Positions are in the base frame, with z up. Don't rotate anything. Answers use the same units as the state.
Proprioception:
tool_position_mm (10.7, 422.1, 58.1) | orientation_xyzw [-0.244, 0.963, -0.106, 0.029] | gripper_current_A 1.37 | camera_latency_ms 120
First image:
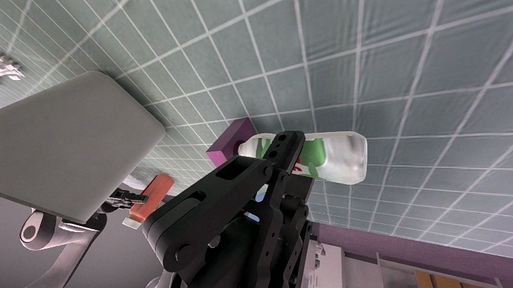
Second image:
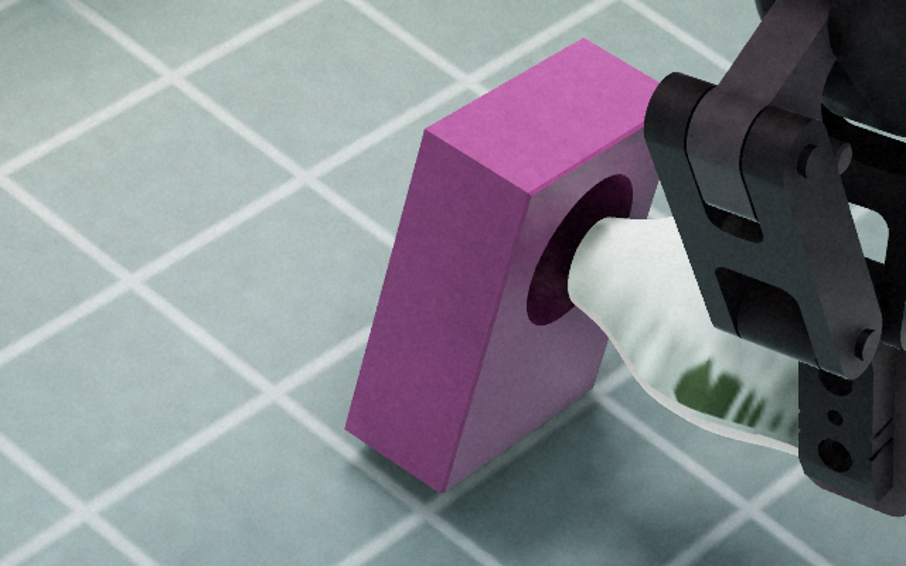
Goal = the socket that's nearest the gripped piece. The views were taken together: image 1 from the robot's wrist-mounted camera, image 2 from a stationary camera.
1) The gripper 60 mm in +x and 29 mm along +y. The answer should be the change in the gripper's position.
(60.0, 29.0, 0.0)
